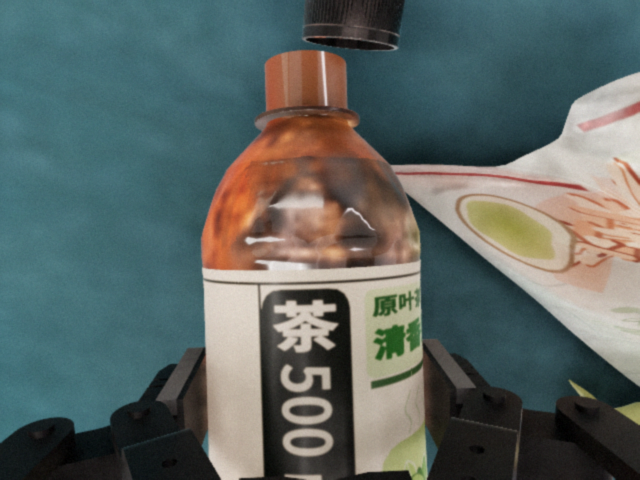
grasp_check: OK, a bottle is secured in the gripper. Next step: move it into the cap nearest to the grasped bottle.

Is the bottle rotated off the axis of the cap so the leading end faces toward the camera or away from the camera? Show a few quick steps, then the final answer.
If it were straight, the bottle would be seen about 87° from end-on
It's seen about 70° from end-on
Its tail end leans 87 - 70 = 17° toward the camera, so its leading end points away from the camera
Answer: away
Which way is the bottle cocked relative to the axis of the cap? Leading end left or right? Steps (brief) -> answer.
Leading end at (305, 66)
50 mm back along its center line: (310, 228)
If it were straight, that would be at (292, 222)
The difference has a component of 19.6 px right
At about 3.08 px/mm, that's 19.6 / 3.08 = 6.4 mm
Its tail end leans asin(6.4 / 50) = 7° that way, so its leading end points left
Answer: left
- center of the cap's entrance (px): (349, 44)
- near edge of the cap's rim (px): (352, 39)
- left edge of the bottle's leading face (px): (264, 67)
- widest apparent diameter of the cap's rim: 88 px
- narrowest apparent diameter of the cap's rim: 10 px
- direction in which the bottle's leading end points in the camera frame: [-0.03, -1.00, -0.01]
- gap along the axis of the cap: 7.8 mm
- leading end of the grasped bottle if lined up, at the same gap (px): (347, 70)
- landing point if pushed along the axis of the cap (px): (307, 38)
